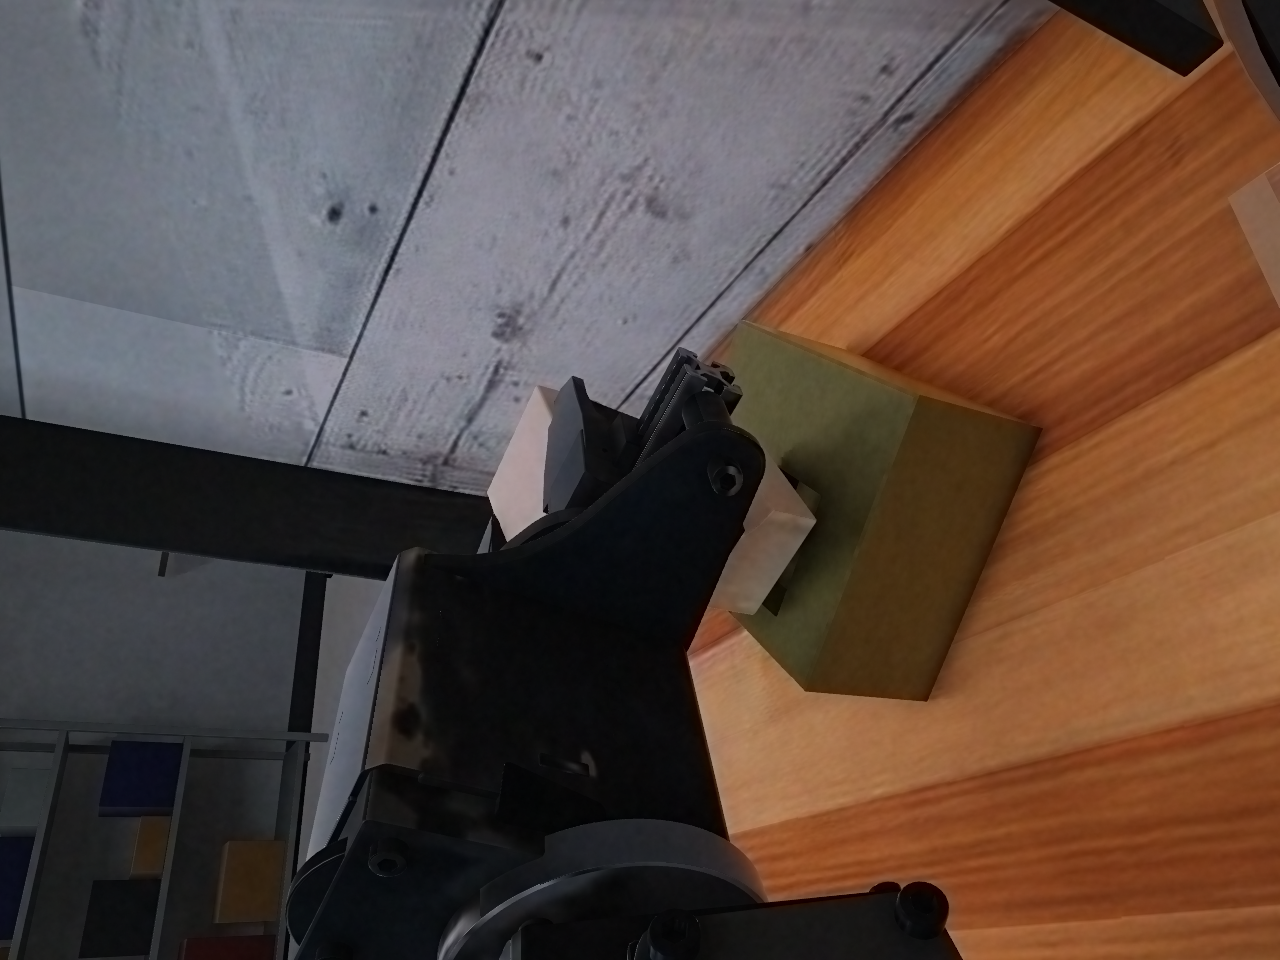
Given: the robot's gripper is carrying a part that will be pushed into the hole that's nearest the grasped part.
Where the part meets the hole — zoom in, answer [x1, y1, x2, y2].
[420, 300, 950, 830]
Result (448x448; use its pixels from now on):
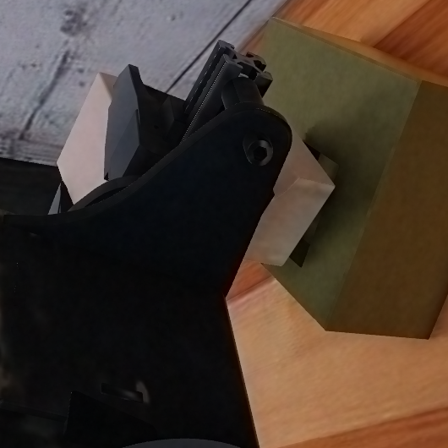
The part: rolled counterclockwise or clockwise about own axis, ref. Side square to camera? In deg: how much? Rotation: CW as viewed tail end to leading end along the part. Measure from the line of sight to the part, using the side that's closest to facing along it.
clockwise, 32°
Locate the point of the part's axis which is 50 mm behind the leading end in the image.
(133, 164)
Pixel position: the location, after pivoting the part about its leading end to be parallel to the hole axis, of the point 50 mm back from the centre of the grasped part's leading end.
(126, 167)
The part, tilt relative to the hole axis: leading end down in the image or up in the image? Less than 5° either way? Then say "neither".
neither
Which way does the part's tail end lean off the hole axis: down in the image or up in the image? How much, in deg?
up, 1°
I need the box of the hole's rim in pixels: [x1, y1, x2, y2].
[252, 129, 339, 270]
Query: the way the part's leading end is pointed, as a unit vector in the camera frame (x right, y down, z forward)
[0.85, 0.18, 0.50]
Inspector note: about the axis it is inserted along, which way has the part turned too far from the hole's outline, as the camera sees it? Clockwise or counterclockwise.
clockwise
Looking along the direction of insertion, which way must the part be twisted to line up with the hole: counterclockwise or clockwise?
counterclockwise
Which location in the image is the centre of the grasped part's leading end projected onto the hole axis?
(275, 193)
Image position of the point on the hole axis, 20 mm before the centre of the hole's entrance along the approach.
(234, 186)
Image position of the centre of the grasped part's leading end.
(286, 194)
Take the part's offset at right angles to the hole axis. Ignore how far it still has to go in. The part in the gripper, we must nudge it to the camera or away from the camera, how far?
Away from the camera, 6 mm.
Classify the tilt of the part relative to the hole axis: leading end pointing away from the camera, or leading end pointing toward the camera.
away
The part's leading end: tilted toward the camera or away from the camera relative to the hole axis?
away
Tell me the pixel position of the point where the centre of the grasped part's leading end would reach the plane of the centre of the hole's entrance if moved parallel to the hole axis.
(304, 197)
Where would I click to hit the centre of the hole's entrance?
(292, 196)
